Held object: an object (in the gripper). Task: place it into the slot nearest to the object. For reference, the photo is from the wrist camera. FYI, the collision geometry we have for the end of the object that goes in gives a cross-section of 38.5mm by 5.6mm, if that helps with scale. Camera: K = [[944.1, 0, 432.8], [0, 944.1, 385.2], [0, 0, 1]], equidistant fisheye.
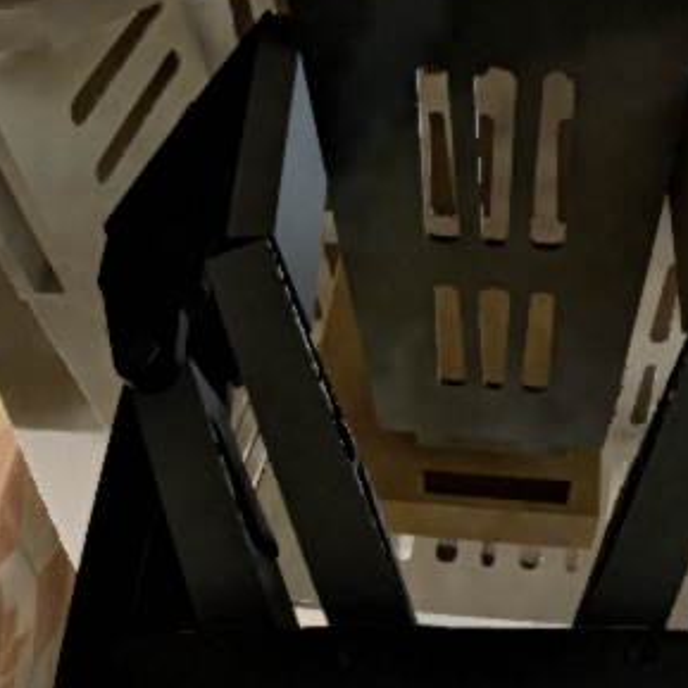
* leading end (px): [494, 441]
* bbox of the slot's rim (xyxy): [419, 469, 570, 504]
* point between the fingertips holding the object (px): [496, 58]
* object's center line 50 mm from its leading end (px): [496, 336]
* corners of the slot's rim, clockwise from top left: [422, 469], [570, 481], [569, 504], [419, 492]
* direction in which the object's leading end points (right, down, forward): [0.05, 0.48, 0.88]
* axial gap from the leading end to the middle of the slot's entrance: 15.7 mm
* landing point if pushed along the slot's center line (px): [494, 470]
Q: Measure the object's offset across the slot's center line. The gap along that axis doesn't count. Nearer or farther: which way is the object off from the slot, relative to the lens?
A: Farther
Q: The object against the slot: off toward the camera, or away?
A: away
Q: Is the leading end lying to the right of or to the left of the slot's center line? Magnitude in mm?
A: left, 0.4 mm
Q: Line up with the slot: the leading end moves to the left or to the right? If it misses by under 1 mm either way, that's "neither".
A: neither
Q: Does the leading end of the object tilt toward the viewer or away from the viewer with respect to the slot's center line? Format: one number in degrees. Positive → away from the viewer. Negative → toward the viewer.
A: +5
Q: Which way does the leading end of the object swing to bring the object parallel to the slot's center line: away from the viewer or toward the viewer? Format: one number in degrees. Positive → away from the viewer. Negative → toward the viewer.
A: -5
